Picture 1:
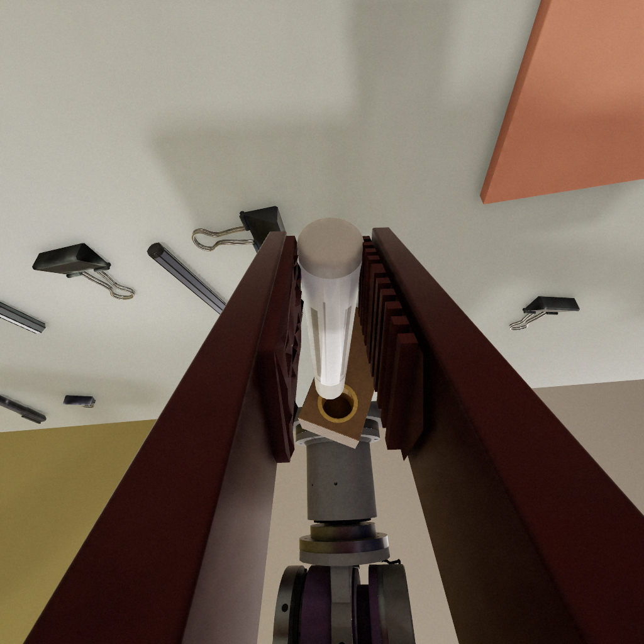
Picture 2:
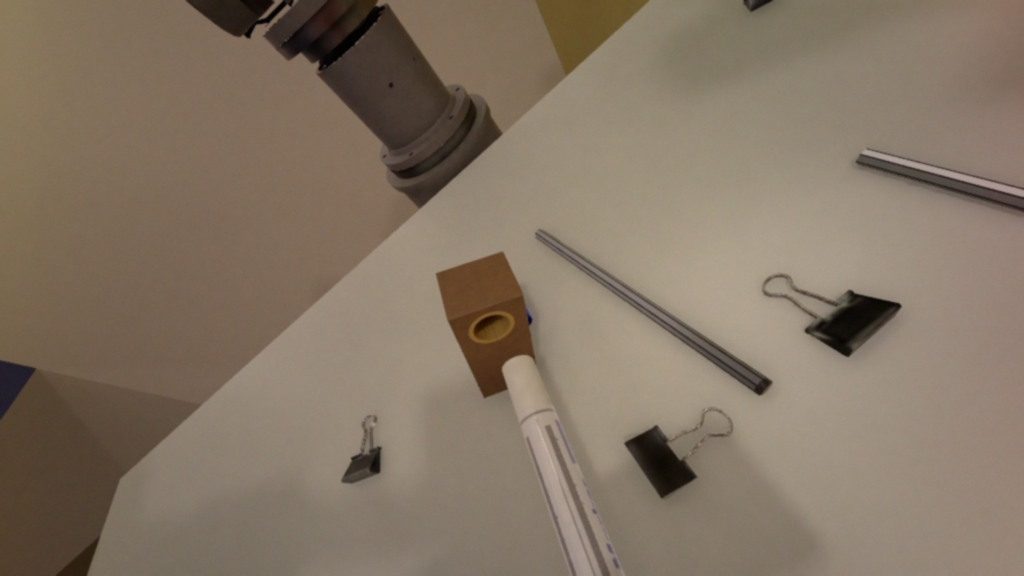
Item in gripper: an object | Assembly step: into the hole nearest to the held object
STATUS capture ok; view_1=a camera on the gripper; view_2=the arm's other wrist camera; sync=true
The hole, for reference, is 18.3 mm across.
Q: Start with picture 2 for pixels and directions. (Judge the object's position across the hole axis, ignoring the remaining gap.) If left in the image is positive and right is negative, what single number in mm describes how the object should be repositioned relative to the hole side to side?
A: +5 mm
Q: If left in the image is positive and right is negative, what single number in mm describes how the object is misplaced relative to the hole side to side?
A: -5 mm
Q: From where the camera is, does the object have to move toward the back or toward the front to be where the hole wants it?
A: front
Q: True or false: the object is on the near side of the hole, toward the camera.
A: False
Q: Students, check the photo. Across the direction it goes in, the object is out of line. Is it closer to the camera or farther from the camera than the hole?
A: Farther
